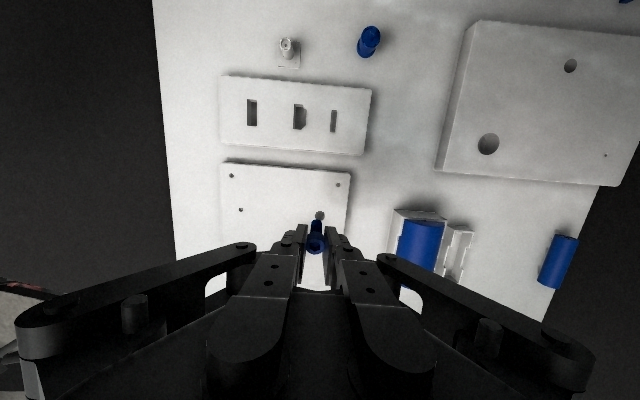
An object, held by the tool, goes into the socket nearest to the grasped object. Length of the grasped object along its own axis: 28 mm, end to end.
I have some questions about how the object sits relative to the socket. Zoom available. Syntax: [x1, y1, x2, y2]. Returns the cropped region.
[250, 190, 350, 290]
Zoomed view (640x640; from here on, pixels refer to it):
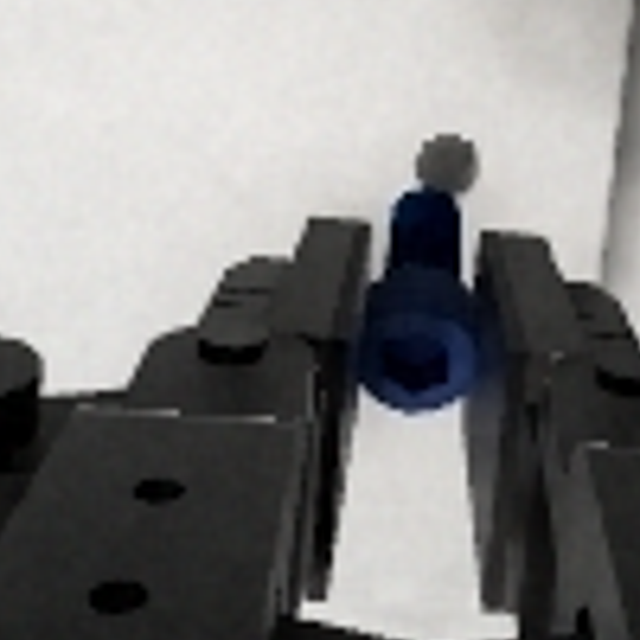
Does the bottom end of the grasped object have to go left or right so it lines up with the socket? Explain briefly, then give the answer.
Leading end at (426, 214), socket at (448, 166)
Gap along the axis ≈ 25.9 mm
Pushed straight in, it lands at (428, 147)
Its miss has a component of 19.7 px left
Scale that way ≈ 7.25 px/mm
Offset = 19.7 / 7.25 = 2.7 mm
Final answer: Right
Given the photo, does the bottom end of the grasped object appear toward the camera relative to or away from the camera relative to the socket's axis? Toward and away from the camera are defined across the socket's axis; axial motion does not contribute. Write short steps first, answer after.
Leading end at (426, 214), socket at (448, 166)
Gap along the axis ≈ 25.9 mm
Pushed straight in, it lands at (428, 147)
Its miss has a component of 18.8 px toward the camera
Scale that way ≈ 6.9 px/mm
Offset = 18.8 / 6.9 = 2.7 mm
Final answer: Toward
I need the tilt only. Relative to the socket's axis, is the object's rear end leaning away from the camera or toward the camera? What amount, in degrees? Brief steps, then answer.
Leading end at (426, 214)
20 mm back along its center line: (419, 314)
If it were straight, that would be at (424, 283)
The difference has a component of 33.4 px away from the camera
At about 8.92 px/mm, that's 33.4 / 8.92 = 3.7 mm
Its rear end leans asin(3.7 / 20) = 11° that way, so its leading end points toward the camera
Final answer: 11 degrees away
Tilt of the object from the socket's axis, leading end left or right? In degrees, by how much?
1 degree right
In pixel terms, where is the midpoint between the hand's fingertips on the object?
(417, 340)
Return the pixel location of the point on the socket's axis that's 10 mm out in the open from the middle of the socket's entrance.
(448, 190)
